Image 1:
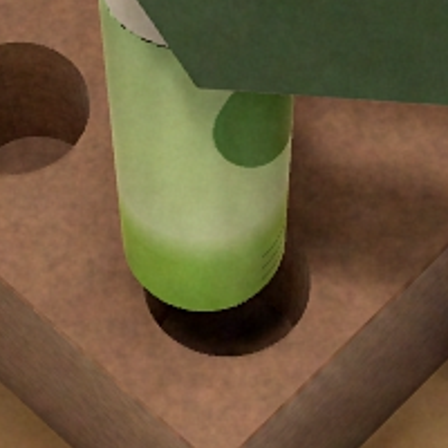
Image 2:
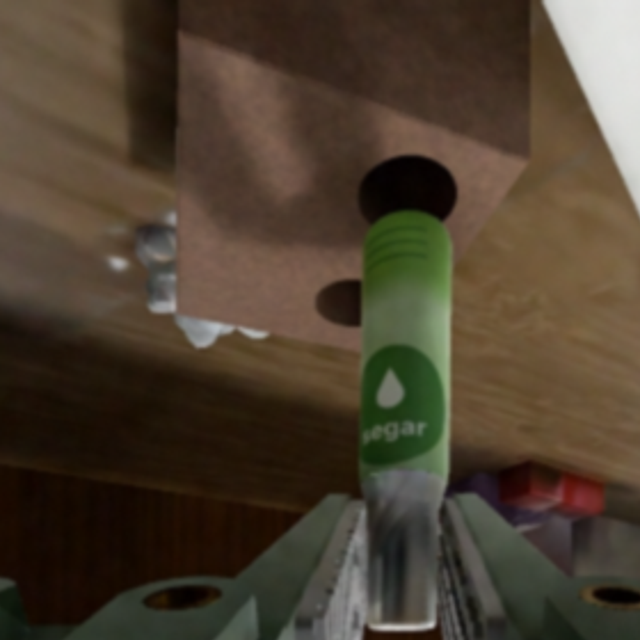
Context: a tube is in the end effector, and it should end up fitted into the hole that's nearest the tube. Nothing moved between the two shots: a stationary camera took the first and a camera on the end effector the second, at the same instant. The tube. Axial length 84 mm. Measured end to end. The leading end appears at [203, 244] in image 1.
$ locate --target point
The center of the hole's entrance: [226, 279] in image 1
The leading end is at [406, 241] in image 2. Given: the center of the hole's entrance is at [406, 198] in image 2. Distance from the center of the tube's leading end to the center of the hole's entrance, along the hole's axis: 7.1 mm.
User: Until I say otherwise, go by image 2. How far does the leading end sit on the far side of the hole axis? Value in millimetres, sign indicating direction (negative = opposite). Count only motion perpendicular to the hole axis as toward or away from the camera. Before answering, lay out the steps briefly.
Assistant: Image 2: leading end at [406, 241], hole at [406, 198]
Image 1: leading end at [203, 244], hole at [226, 279]
Let g be the gap along the axis, d the offset away from image 2's camera, and s the offset to the right in image 2
s ≈ 0.0 mm
In image 2 it looks 7.3 mm out along the axis: 0.78 g + 0.63 d = 7.3
In image 1 it looks -2.6 mm across the axis (right is positive): -0.93 d - 0.36 s = -2.6
Solving: g = 7.1 mm, d = 2.8 mm
=> 2.8
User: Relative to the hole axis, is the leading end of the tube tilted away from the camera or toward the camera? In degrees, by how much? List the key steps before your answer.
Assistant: If it were straight, the tube would be seen about 54° from end-on
It's seen about 53° from end-on
Its rear end leans 54 - 53 = 1° toward the camera, so its leading end points away from the camera
=> 1° away
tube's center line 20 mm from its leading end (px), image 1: [202, 159]
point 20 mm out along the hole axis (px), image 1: [224, 198]
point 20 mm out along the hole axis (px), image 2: [406, 292]
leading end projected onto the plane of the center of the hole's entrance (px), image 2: [406, 209]
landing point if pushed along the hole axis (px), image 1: [204, 271]
